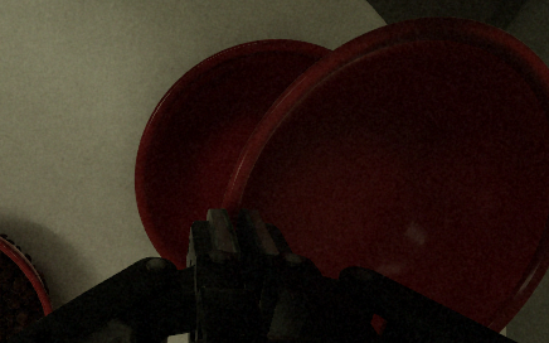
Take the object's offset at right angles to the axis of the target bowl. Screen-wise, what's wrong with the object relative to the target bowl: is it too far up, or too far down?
It's too far down on the screen.
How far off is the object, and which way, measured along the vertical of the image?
2.1 mm toward the bottom
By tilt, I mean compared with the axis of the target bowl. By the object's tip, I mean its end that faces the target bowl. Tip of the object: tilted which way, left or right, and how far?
14° to the left
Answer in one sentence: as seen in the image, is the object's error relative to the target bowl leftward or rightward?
Its error is rightward.
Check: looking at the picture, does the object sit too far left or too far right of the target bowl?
Too far right
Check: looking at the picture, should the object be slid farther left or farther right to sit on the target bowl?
Farther left
